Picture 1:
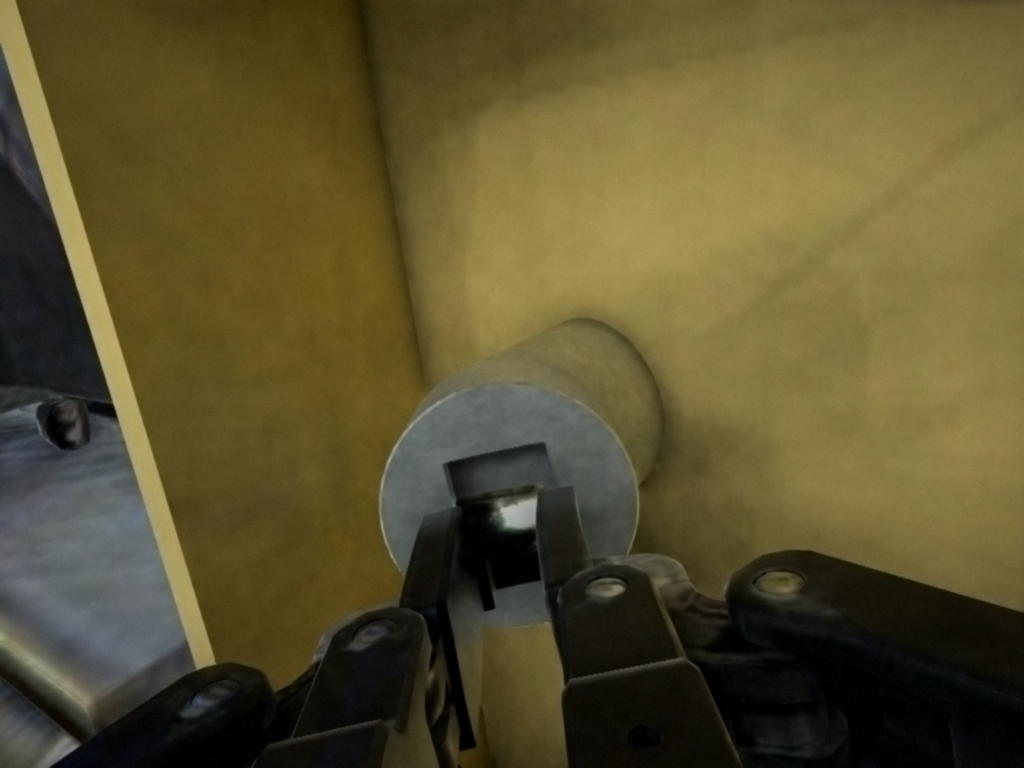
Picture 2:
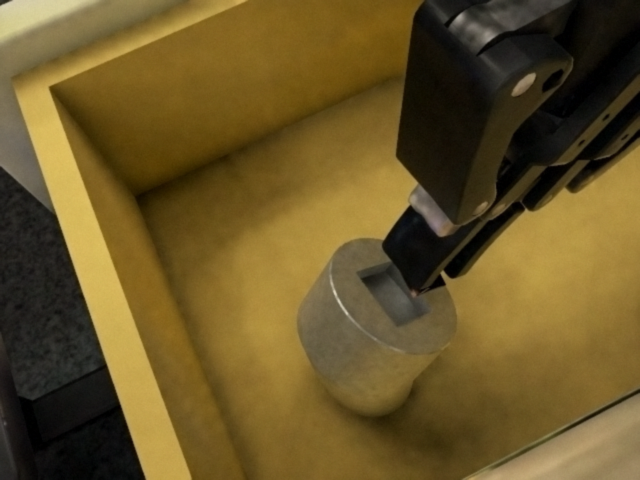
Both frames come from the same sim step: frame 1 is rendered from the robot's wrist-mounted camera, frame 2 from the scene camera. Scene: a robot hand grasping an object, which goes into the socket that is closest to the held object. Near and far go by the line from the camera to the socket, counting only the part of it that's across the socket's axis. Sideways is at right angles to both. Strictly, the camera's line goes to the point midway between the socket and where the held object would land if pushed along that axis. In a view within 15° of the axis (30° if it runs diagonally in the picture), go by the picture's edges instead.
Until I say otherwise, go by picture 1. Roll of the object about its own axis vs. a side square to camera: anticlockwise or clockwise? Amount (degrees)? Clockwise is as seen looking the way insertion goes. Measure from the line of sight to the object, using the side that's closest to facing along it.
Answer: Anticlockwise, 9 deg

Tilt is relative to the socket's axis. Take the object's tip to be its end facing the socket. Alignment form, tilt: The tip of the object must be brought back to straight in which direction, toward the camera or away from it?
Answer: The tip must be brought back 11° away from the camera.

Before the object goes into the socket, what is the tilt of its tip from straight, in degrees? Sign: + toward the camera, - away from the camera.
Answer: +11°

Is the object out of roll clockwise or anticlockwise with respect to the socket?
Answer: Clockwise

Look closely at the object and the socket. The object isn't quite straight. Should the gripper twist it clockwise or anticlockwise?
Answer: anticlockwise

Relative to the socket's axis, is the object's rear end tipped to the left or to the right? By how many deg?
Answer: Right, 1 deg
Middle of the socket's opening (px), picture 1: (509,510)
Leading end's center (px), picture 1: (512,535)
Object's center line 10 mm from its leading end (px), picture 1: (513,568)
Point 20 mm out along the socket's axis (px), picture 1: (509,550)
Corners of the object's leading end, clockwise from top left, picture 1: (455,496), (548,480), (566,573), (478,587)
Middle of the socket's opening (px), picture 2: (395,291)
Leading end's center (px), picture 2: (415,267)
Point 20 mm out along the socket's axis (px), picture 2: (423,258)
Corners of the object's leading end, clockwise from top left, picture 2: (385,247), (417,239), (444,287), (413,298)
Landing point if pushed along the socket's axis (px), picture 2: (396,291)
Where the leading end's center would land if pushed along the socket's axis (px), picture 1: (512,508)
